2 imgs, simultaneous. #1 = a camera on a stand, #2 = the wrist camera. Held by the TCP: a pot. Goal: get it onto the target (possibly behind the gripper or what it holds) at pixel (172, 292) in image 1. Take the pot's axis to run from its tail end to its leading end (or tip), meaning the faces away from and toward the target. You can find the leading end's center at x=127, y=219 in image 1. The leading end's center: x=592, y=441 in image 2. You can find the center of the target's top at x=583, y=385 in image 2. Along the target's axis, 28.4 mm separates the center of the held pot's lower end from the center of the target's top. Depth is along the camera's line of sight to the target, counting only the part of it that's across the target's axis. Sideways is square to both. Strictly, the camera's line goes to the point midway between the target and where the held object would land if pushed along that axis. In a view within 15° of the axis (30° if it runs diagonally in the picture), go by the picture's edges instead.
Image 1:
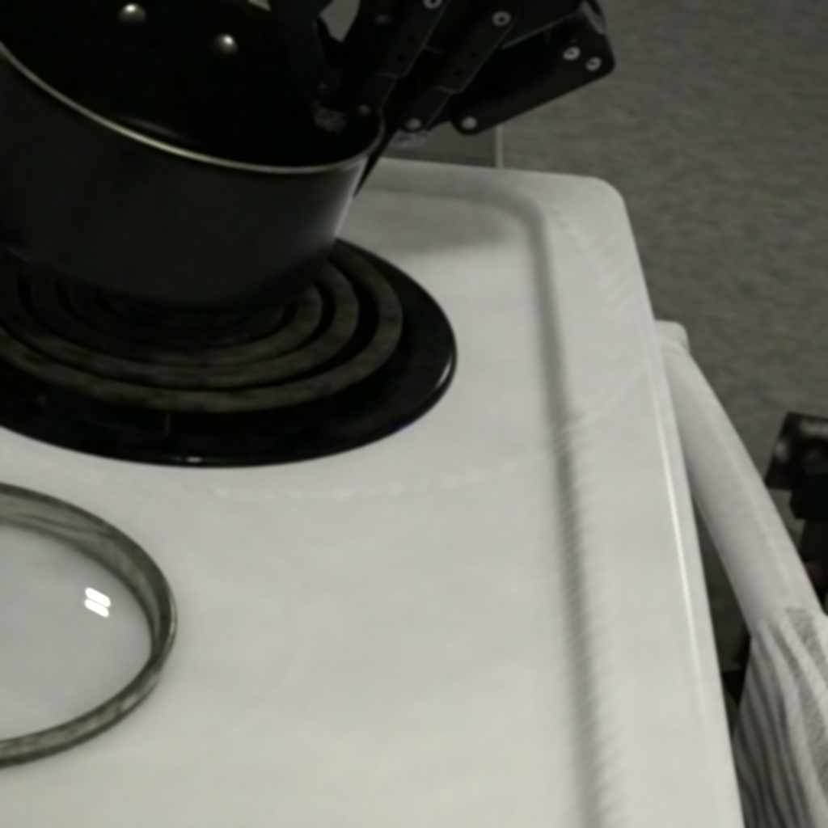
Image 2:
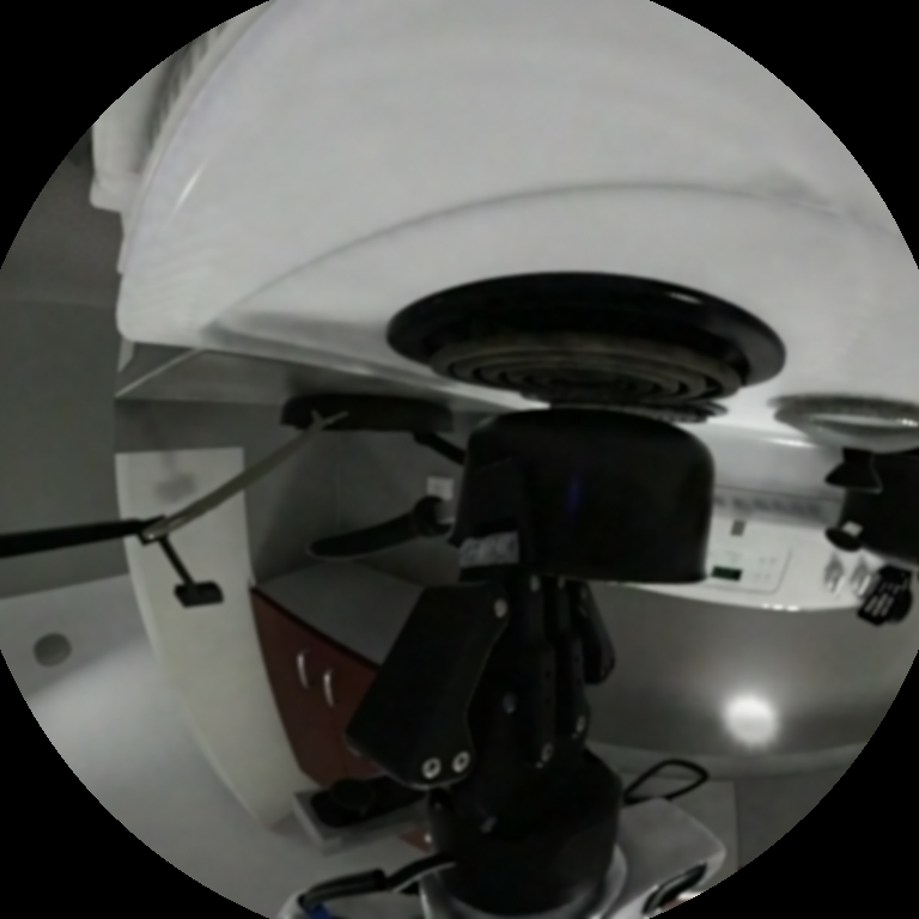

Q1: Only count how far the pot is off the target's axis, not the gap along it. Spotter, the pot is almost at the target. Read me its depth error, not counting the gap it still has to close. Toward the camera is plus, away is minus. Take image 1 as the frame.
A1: +3.9 mm
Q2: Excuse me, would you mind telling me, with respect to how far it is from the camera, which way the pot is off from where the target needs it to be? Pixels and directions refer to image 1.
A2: Too near the camera
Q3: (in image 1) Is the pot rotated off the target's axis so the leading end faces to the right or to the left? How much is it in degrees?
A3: left, 14°
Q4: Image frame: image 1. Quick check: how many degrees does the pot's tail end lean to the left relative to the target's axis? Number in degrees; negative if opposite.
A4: -14
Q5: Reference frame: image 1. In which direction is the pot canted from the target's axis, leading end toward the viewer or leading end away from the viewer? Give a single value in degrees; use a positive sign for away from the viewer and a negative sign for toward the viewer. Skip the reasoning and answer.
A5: 2
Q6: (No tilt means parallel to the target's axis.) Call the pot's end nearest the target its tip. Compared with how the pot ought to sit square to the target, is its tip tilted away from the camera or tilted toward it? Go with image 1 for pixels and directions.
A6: Away from the camera
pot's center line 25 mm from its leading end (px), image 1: x=150, y=156
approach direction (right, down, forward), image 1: [-0.10, 0.87, 0.48]
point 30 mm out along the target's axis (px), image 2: x=579, y=444
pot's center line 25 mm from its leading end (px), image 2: x=588, y=487
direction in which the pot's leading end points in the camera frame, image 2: [0.16, -0.98, 0.13]
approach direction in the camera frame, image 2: [0.07, -0.99, -0.10]
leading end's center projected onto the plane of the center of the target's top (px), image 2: x=595, y=390
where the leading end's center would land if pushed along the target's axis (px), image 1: x=122, y=294
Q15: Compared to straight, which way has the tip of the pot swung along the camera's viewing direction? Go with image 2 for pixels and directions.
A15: Away from the camera
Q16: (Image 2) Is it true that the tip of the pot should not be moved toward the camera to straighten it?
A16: No
